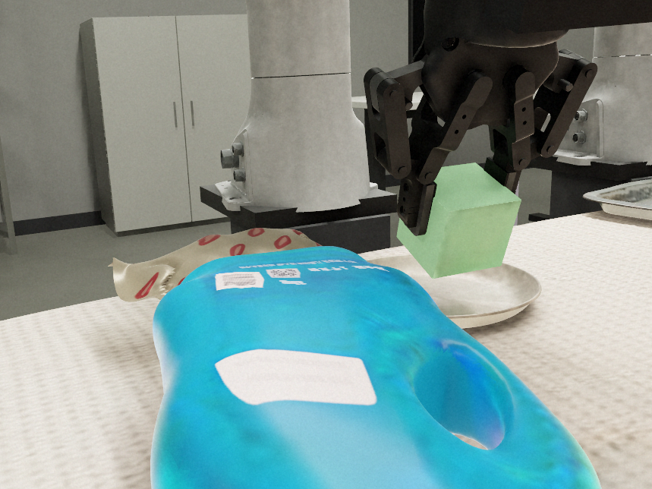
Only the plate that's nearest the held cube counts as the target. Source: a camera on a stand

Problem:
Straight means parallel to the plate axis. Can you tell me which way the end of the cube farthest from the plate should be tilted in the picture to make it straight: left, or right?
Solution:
Left
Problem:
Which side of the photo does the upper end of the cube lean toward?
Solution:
The right.
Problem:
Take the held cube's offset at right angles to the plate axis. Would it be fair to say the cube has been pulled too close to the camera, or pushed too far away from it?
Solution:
pulled
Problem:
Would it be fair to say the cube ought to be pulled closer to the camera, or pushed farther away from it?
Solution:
pushed
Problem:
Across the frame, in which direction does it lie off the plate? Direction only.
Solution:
right
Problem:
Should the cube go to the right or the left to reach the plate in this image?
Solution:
The left
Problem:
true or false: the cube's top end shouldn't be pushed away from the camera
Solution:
false
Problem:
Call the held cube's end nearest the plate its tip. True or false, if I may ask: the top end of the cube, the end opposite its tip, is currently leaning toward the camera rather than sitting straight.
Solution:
True
